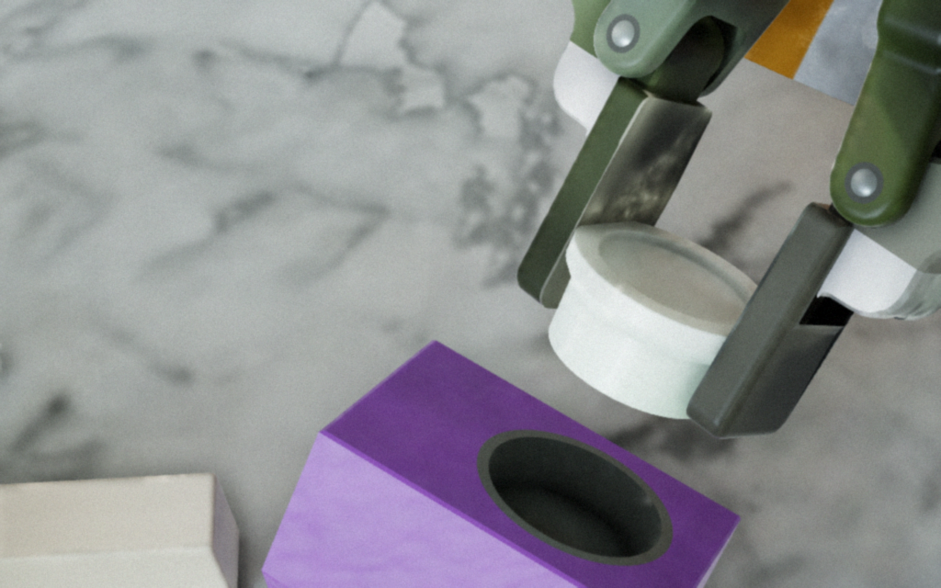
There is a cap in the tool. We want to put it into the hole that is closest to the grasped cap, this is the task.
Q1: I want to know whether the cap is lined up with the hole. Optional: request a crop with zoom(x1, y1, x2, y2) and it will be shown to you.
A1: zoom(340, 68, 860, 588)
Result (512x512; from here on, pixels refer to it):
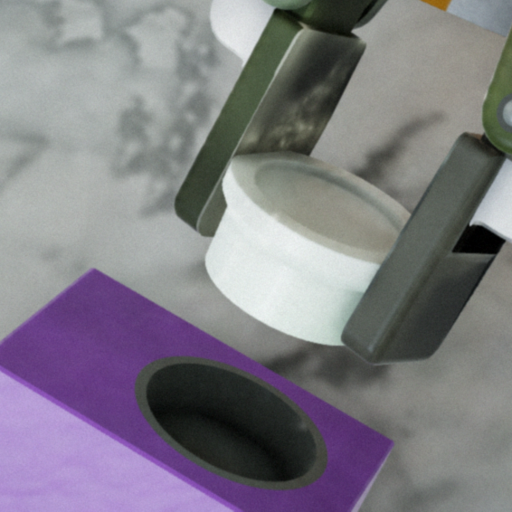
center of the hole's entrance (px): (231, 420)
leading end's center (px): (287, 293)
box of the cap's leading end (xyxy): [204, 242, 370, 346]
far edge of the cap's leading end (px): (303, 261)
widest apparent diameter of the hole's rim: 184 px
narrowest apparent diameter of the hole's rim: 93 px
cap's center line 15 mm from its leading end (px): (326, 214)
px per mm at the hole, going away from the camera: 3.1
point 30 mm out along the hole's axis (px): (306, 270)
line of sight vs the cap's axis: 66°
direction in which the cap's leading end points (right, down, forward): [-0.37, 0.84, 0.41]
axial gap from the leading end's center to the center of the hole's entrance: 22.4 mm
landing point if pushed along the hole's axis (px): (233, 402)
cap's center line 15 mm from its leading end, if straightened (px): (326, 215)
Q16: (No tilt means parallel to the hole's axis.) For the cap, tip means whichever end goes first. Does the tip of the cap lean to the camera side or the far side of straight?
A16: It leans to the camera side, by 2°.
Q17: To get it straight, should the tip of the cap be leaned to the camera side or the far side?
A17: Lean it 2° to the far side.
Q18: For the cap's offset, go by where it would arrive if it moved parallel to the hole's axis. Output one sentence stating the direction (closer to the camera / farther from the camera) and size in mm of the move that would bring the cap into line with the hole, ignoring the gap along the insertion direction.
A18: Move it 5.4 mm closer to the camera.
